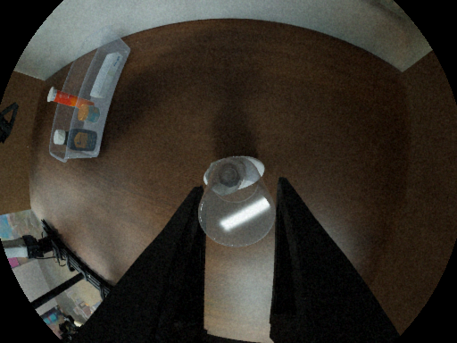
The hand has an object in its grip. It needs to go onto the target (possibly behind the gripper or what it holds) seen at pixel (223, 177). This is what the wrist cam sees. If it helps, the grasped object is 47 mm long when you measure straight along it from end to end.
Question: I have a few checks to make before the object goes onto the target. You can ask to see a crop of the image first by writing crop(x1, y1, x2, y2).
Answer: crop(190, 140, 290, 240)
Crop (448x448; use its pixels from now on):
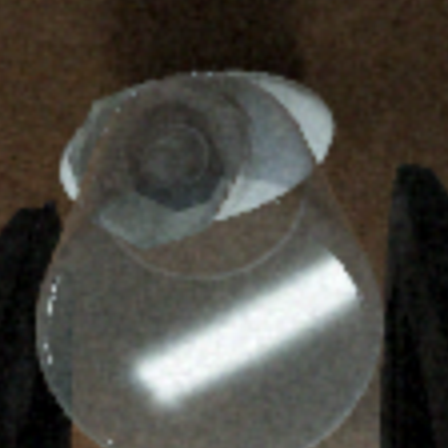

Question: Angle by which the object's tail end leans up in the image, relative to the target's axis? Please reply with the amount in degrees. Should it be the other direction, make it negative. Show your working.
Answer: Leading end at (201, 180)
30 mm back along its center line: (206, 268)
If it were straight, that would be at (167, 206)
The difference has a component of 63.4 px down in the image
At about 9.6 px/mm, that's 63.4 / 9.6 = 6.6 mm
Its tail end leans asin(6.6 / 30) = 13° that way, so its leading end points up in the image
=> -13

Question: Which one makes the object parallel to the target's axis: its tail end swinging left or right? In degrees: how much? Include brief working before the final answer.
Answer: Leading end at (201, 180)
30 mm back along its center line: (206, 268)
If it were straight, that would be at (167, 206)
The difference has a component of 37.5 px right
At about 9.67 px/mm, that's 37.5 / 9.67 = 3.9 mm
Its tail end leans asin(3.9 / 30) = 7° that way, so its leading end points left
=> left, 7°

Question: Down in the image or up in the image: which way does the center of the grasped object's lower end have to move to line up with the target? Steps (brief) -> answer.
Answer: Leading end at (201, 180), target at (149, 165)
Gap along the axis ≈ 6.5 mm
Pushed straight on, it lands at (206, 176)
Its miss has a component of 10.8 px down in the image
Scale that way ≈ 6.58 px/mm
Offset = 10.8 / 6.58 = 1.6 mm
=> up

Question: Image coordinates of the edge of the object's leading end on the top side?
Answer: (202, 70)

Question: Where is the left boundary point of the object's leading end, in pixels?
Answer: (91, 183)

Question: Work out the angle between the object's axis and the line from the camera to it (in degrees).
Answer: 18°

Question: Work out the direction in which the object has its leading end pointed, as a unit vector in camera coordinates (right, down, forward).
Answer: [0.02, -0.25, 0.97]

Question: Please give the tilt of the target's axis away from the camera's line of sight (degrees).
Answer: 11°

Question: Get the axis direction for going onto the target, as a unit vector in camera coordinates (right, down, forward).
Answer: [0.16, -0.03, 0.99]

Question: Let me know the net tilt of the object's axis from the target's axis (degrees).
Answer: 15°
